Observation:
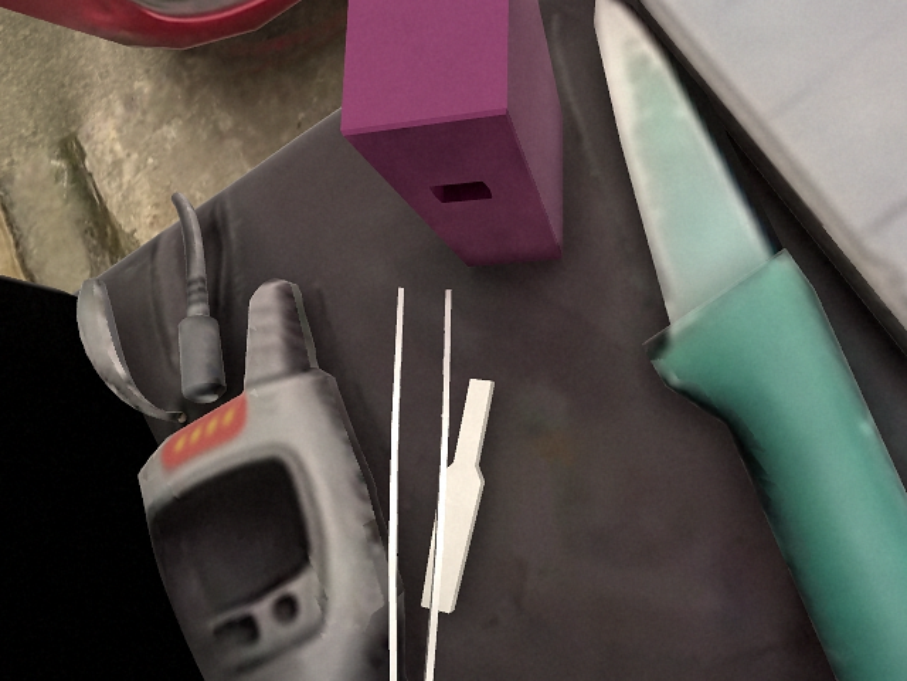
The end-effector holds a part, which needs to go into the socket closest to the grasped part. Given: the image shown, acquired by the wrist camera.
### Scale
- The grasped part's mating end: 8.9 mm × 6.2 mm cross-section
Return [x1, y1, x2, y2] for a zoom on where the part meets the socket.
[330, 140, 670, 480]
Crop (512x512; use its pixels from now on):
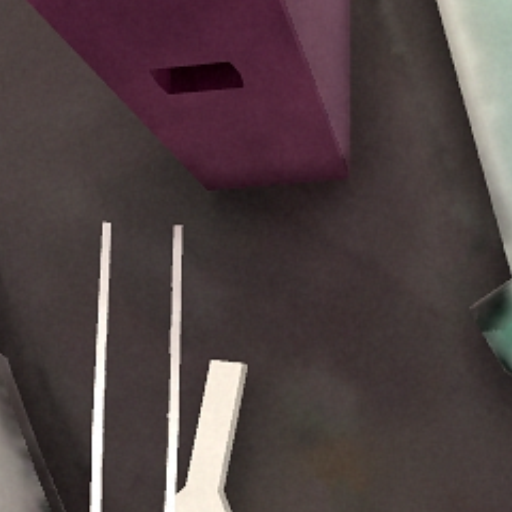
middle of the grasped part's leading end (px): (142,226)
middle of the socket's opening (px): (197,78)
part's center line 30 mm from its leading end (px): (133,495)
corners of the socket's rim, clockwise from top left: (146,69), (232,61), (247,87), (166,94)
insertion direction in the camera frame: [0.03, -0.99, 0.16]
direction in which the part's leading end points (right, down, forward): [0.01, -0.92, 0.38]
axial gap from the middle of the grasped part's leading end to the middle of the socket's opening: 0.018 m
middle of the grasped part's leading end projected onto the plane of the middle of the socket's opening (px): (147,77)
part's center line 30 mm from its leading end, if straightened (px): (132,499)
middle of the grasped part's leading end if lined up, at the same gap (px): (194,227)

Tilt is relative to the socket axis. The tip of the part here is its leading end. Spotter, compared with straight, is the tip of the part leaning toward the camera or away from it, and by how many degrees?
Away from the camera, 14°

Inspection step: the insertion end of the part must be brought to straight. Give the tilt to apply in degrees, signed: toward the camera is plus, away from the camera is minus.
14°

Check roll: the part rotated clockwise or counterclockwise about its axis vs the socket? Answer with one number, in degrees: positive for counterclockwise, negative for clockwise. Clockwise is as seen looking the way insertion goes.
-20

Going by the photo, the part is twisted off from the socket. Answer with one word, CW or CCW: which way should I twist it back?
CCW

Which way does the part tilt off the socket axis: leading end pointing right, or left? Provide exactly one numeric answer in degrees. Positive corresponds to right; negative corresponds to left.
-1
